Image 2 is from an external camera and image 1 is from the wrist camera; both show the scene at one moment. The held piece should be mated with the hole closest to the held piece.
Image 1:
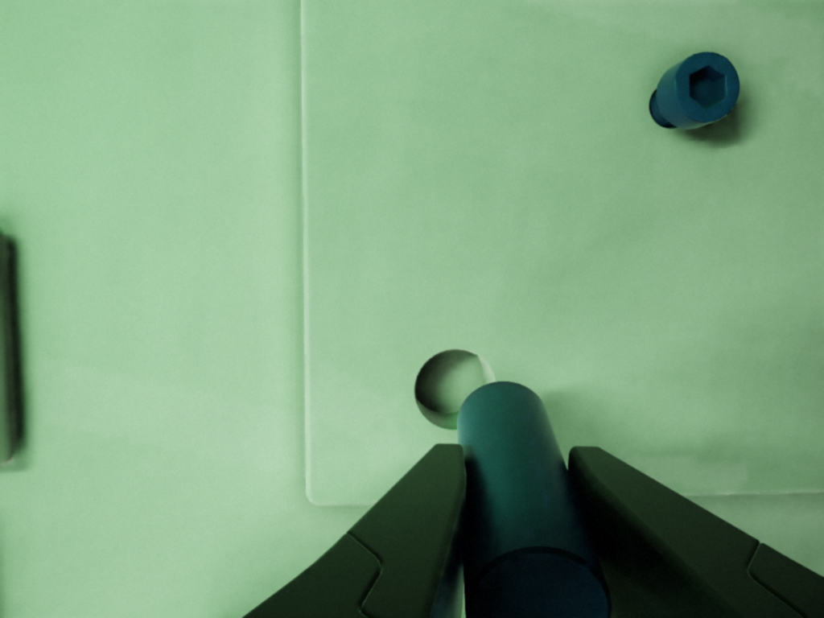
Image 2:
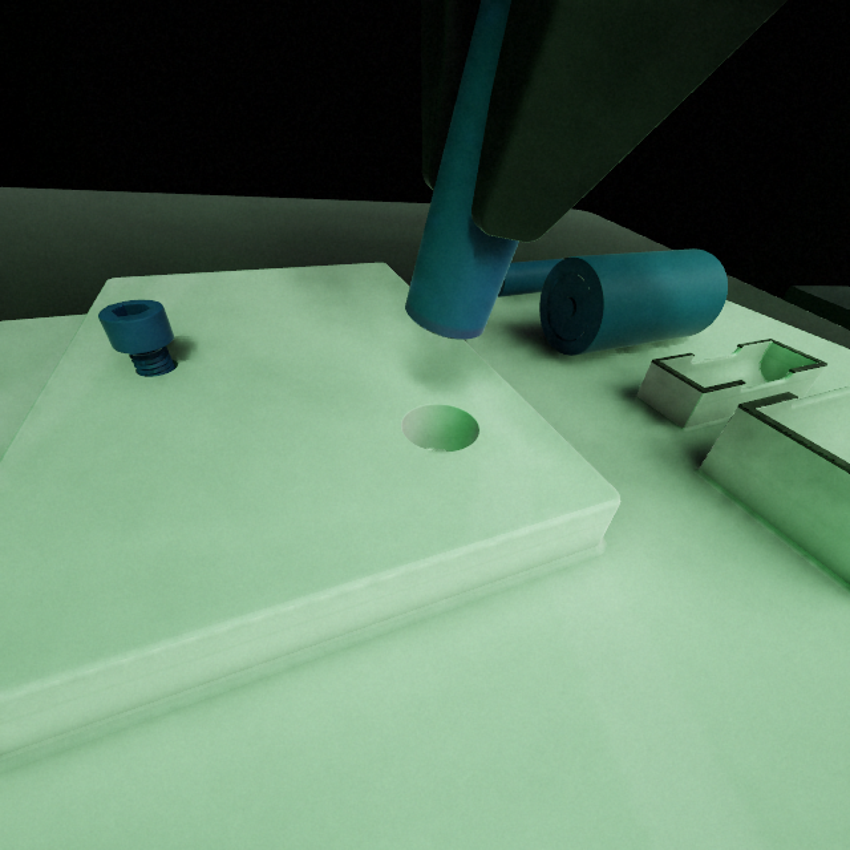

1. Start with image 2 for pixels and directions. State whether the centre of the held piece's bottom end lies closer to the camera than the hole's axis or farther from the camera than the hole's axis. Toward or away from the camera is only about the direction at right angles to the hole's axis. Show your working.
Image 2: leading end at (444, 319), hole at (440, 425)
Image 1: leading end at (502, 422), hole at (455, 389)
Let g be the gap along the axis, d the offset away from image 2's camera, and s the offset to the right in image 2
s ≈ -1.2 mm
In image 2 it looks 20.9 mm out along the axis: 0.8 g + 0.61 d + 0.01 s = 20.9
In image 1 it looks 9.4 mm out along the axis: 0.25 g + 0.84 d + 0.47 s = 9.4
Solving: g = 22.1 mm, d = 5.3 mm
So: Farther
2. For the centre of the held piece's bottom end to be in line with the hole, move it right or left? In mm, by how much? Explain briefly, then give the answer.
Leading end at (444, 319), hole at (440, 425)
Gap along the axis ≈ 22.4 mm
Pushed straight in, it lands at (436, 411)
Its miss has a component of 5.5 px left
Scale that way ≈ 4.47 px/mm
Offset = 5.5 / 4.47 = 1.2 mm
So: Right, 1.2 mm
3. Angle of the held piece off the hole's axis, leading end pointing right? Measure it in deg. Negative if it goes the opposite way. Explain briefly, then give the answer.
Leading end at (444, 319)
10 mm back along its center line: (460, 269)
If it were straight, that would be at (448, 266)
The difference has a component of 11.9 px right
At about 5.54 px/mm, that's 11.9 / 5.54 = 2.1 mm
Its tail end leans asin(2.1 / 10) = 12° that way, so its leading end points left
So: -12
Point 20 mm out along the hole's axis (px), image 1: (471, 413)
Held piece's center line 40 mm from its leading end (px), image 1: (529, 562)
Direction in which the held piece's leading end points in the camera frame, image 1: [0.04, -0.28, 0.96]
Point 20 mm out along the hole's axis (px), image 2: (448, 342)
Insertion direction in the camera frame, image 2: [-0.05, 0.79, 0.61]
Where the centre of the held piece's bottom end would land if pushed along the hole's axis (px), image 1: (479, 394)
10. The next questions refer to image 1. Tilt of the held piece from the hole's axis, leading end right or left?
Right
